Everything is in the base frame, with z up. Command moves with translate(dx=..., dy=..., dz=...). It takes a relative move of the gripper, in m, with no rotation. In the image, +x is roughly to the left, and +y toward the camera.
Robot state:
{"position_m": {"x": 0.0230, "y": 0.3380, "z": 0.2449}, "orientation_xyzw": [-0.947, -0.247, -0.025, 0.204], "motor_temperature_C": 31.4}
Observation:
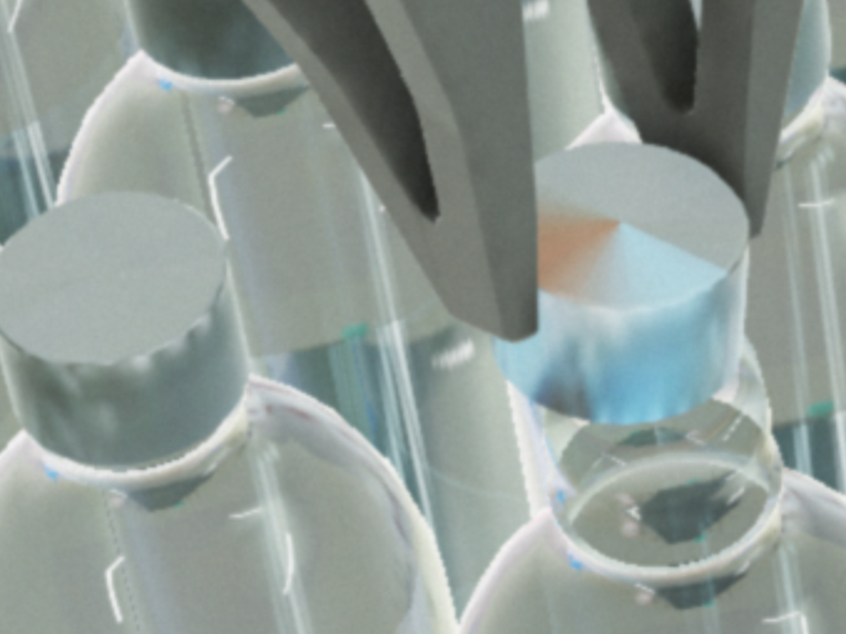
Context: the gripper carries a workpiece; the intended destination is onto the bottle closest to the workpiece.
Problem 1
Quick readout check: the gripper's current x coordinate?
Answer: 0.0230 m
